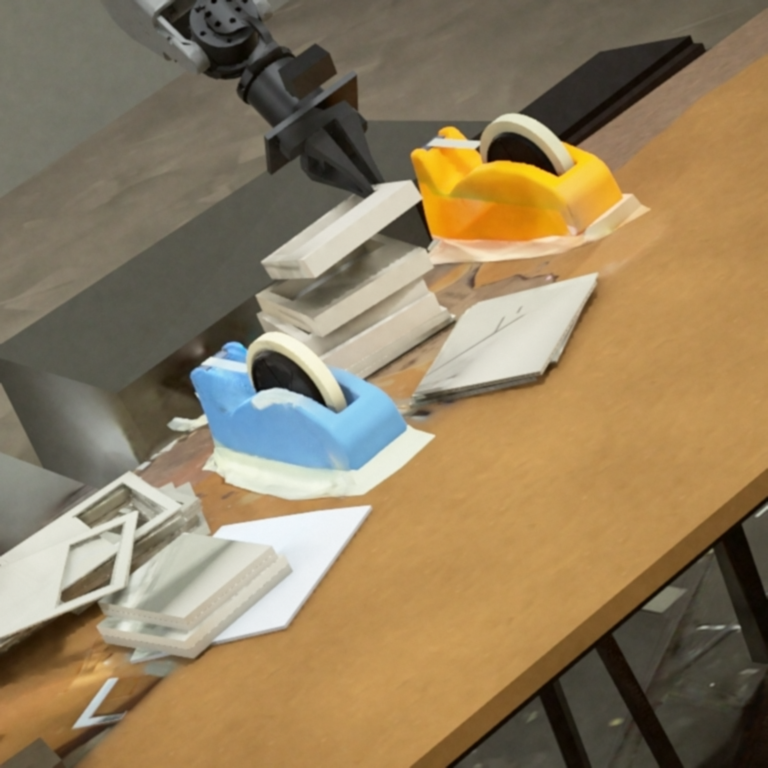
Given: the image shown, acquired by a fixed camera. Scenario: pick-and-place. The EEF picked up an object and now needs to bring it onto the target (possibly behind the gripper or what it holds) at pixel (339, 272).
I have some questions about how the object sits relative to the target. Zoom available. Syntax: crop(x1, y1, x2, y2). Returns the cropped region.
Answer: crop(170, 60, 530, 420)
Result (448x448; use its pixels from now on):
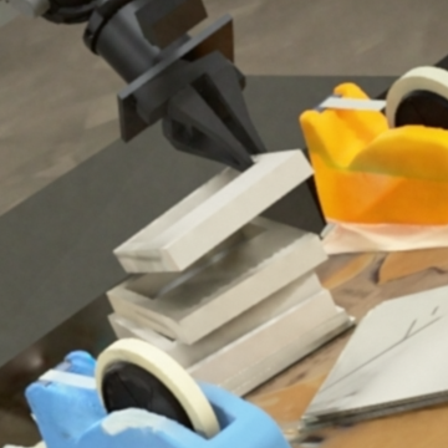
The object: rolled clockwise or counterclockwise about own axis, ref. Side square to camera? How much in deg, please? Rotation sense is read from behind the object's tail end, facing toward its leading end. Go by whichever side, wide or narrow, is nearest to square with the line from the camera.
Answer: 17° counterclockwise
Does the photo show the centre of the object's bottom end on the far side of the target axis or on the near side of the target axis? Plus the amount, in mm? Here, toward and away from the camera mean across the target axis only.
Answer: Unclear from this view: probably between 2 mm to the near side and 9 mm to the far side. A closer look or another angle would help.
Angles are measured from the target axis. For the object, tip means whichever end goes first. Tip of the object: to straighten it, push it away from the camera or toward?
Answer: Away
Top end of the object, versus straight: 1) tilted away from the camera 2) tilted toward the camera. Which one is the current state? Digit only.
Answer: 1
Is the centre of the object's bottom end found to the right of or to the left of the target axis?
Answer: right
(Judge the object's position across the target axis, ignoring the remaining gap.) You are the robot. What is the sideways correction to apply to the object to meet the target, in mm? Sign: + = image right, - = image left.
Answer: -18 mm
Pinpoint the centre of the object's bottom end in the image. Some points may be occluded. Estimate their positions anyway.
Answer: (219, 223)
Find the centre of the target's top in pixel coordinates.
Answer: (210, 264)
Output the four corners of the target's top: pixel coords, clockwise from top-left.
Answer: (105, 293), (241, 209), (318, 234), (178, 321)
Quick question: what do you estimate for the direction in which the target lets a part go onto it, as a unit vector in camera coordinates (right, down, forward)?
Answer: [0.39, 0.84, 0.38]
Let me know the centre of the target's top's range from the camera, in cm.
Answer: 258.4 cm
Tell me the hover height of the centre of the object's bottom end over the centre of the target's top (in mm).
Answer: 23
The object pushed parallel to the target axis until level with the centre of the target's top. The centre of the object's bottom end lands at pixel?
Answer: (232, 251)
